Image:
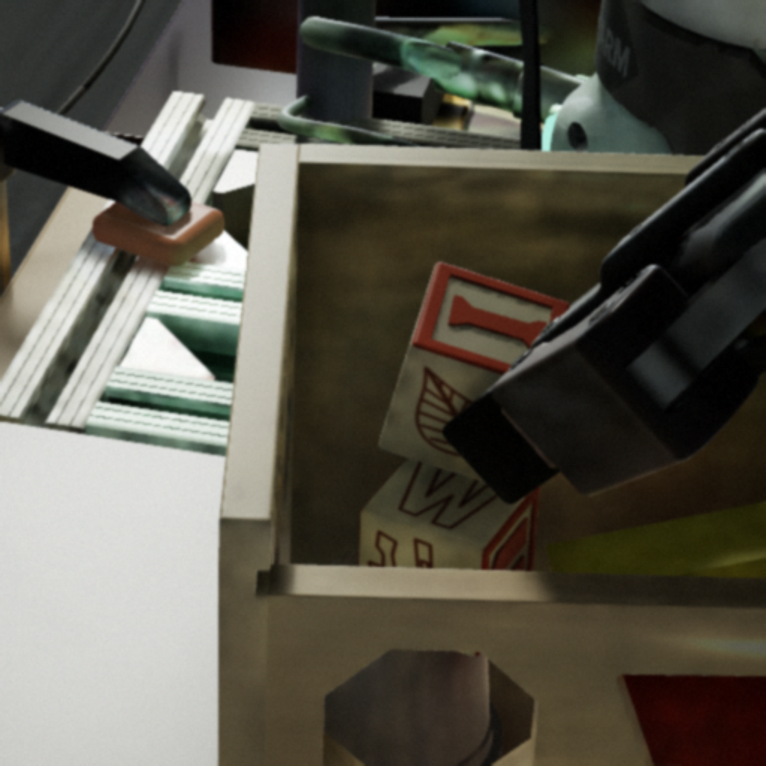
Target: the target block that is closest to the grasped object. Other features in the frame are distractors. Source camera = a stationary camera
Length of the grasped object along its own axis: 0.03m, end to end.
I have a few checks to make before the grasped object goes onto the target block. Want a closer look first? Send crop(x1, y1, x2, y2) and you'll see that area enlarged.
crop(290, 270, 640, 620)
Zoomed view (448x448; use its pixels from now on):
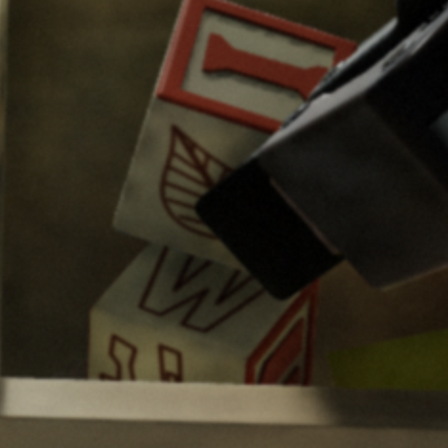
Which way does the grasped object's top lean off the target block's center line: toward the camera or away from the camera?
Toward
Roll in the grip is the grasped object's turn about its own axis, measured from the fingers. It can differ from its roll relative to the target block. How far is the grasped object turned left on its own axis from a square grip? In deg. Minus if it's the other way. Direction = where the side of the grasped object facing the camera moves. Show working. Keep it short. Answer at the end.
Across its leading end, its midline runs from [127, 174] to [298, 229]
Square in the fingers, that would run from [139, 156] to [288, 247]
So it's rolled about 21° right
So: -21
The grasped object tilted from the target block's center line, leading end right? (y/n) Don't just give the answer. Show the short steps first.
Leading end at [213, 201]
30 mm back along its center line: [260, 68]
If it were straight, that would be at [223, 49]
The difference has a component of 38.2 px right
At about 6.18 px/mm, that's 38.2 / 6.18 = 6.2 mm
Its top leans asin(6.2 / 30) = 12° that way, so its leading end points left
So: No
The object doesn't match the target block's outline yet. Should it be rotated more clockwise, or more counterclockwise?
It should be rotated more clockwise.
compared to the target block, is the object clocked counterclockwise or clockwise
counterclockwise
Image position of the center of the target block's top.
[206, 287]
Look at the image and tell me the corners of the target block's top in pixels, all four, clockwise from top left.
[165, 217], [323, 268], [249, 360], [86, 306]
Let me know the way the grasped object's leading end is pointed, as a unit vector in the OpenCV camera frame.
[-0.23, 0.73, 0.65]
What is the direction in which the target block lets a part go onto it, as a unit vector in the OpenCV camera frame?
[-0.04, 0.83, 0.55]
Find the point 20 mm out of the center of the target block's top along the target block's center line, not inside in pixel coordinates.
[212, 190]
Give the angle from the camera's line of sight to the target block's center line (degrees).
54°
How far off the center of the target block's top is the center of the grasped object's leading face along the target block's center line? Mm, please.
17.9 mm
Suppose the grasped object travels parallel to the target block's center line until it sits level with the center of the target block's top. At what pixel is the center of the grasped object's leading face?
[207, 288]
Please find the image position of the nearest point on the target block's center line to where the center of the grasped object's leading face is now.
[211, 200]
